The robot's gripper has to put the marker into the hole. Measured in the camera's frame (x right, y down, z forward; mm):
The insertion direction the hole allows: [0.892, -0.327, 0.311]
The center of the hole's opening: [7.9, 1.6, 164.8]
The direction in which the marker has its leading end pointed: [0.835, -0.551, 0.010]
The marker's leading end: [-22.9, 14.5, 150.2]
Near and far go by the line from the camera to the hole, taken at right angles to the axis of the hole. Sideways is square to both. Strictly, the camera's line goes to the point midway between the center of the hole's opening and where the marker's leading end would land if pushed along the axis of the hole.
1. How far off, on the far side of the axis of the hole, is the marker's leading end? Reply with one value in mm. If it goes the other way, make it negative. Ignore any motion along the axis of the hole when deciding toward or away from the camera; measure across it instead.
-3.5
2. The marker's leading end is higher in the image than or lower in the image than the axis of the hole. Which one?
Lower
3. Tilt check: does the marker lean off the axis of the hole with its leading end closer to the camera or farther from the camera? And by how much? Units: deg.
Closer, 18°
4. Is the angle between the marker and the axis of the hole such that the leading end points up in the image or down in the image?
Up
